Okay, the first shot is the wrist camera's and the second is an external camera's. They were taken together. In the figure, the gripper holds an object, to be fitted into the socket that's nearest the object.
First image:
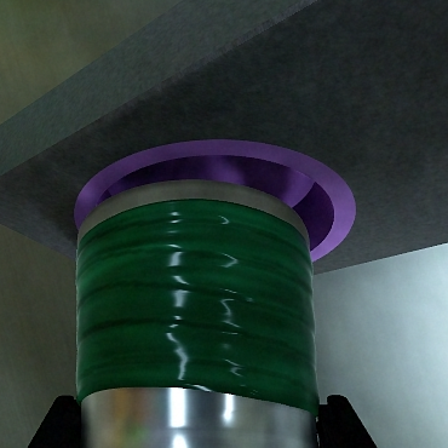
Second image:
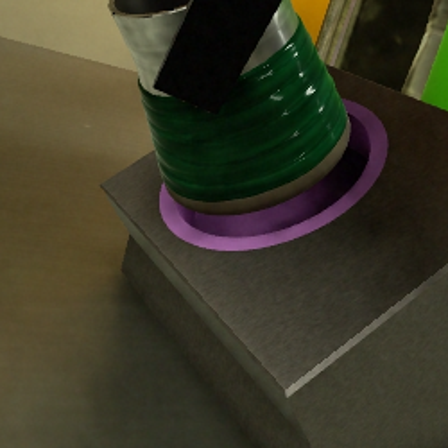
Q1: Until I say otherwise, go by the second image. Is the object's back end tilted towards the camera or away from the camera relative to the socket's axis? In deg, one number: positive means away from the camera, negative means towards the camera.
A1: -0.2

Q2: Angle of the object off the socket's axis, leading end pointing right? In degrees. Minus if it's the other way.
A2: -1.0

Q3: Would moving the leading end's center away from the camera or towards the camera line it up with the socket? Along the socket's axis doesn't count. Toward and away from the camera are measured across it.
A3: Towards

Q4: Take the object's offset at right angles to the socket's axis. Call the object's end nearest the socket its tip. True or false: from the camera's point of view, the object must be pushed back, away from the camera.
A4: False
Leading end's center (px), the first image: (191, 245)
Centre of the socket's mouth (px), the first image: (210, 228)
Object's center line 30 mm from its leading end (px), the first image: (194, 388)
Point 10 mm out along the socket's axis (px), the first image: (213, 268)
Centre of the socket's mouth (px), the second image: (268, 164)
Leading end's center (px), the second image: (254, 150)
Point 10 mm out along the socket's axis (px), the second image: (257, 137)
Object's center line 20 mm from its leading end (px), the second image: (234, 92)
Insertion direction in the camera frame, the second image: [0.32, 0.67, 0.67]
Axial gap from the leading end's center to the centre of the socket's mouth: 2.7 mm
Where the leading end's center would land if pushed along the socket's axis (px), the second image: (257, 157)
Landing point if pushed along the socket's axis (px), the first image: (191, 235)
